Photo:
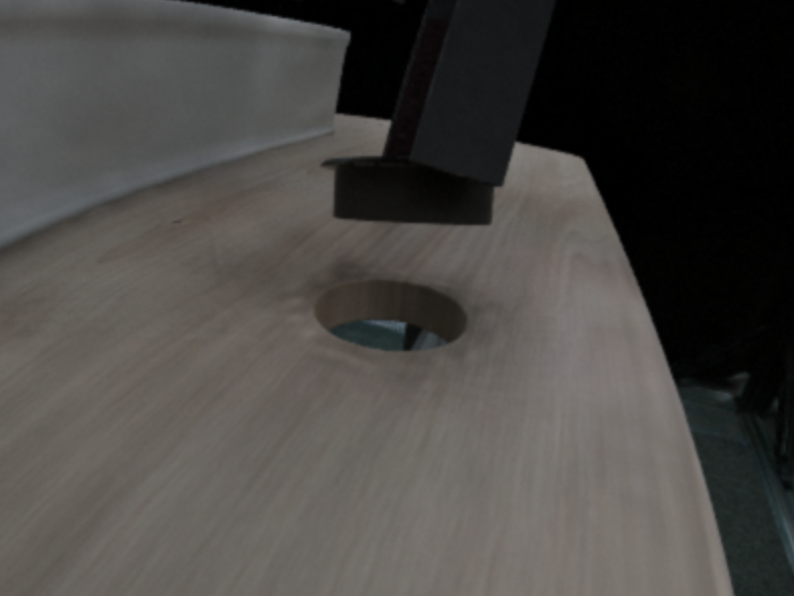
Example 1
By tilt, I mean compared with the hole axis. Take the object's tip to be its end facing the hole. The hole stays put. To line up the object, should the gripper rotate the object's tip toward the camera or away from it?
Rotate the tip 14° away from the camera.

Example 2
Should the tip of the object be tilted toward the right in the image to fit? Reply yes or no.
no

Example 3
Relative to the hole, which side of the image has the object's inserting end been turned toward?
Right

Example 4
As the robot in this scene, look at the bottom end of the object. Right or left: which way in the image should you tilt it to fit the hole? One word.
left

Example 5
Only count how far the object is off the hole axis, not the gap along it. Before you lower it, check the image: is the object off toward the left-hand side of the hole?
No
